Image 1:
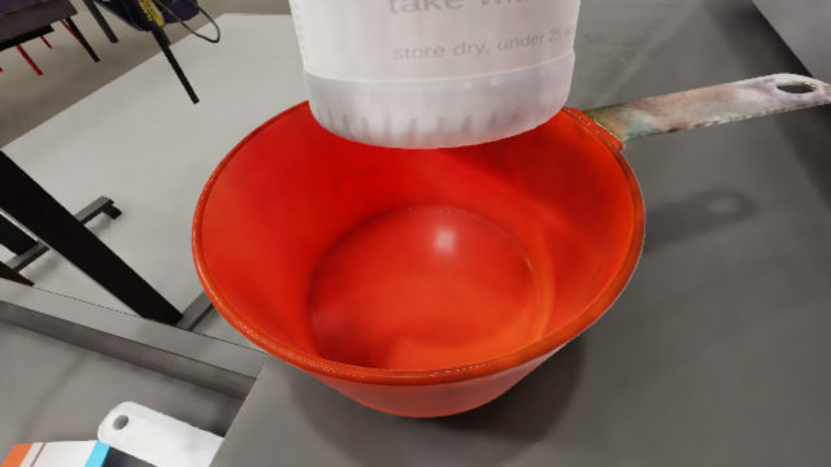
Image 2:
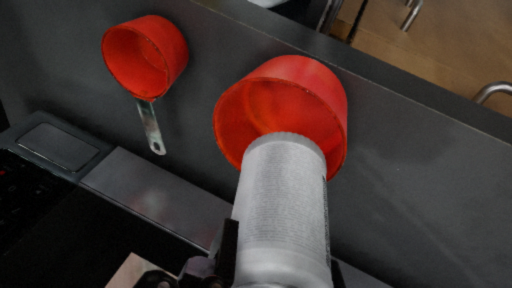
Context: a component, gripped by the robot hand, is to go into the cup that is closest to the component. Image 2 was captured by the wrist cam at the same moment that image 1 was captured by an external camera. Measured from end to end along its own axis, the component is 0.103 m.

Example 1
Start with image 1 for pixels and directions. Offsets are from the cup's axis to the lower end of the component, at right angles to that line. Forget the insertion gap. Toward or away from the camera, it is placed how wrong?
Too far away from the camera
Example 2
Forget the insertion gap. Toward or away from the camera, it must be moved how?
Toward the camera
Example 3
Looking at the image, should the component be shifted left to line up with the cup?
Yes
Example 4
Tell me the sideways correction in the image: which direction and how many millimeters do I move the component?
Left, 6.3 mm
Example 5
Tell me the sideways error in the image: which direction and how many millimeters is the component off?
Right, 6.3 mm
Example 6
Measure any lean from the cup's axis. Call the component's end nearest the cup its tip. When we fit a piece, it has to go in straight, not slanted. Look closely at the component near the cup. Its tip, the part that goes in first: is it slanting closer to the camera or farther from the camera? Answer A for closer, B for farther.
A
